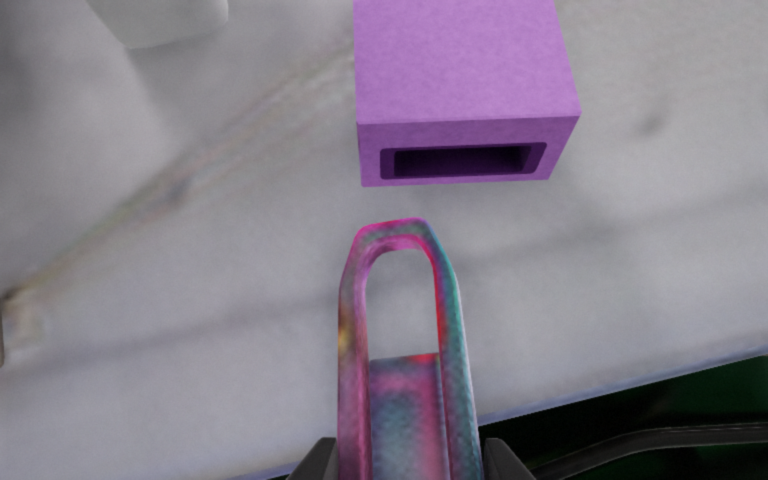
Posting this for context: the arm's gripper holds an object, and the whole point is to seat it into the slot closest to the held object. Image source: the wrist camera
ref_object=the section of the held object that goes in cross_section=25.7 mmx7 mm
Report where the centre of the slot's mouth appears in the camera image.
[460, 161]
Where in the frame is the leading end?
[394, 226]
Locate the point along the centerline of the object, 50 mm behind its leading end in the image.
[408, 455]
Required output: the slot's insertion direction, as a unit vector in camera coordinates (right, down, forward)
[-0.05, -0.90, 0.44]
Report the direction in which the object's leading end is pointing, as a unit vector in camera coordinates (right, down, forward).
[-0.05, -0.90, 0.43]
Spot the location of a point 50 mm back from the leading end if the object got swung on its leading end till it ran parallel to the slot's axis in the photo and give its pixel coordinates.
[408, 455]
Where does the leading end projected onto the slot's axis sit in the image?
[464, 188]
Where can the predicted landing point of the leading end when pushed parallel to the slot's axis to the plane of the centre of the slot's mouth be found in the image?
[392, 201]
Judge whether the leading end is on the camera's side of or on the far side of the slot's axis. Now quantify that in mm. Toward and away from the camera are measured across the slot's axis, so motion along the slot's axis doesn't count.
Far side, 14 mm
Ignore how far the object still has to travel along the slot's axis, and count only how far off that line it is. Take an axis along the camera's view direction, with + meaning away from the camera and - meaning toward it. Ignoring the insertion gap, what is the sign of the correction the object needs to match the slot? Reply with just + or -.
-
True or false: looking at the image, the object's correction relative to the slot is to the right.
True
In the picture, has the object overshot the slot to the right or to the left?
It has overshot to the left.
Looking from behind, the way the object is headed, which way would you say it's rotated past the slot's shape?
Counterclockwise.
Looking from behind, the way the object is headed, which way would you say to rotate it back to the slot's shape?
Clockwise.
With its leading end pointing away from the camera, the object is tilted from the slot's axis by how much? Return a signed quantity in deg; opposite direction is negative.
0
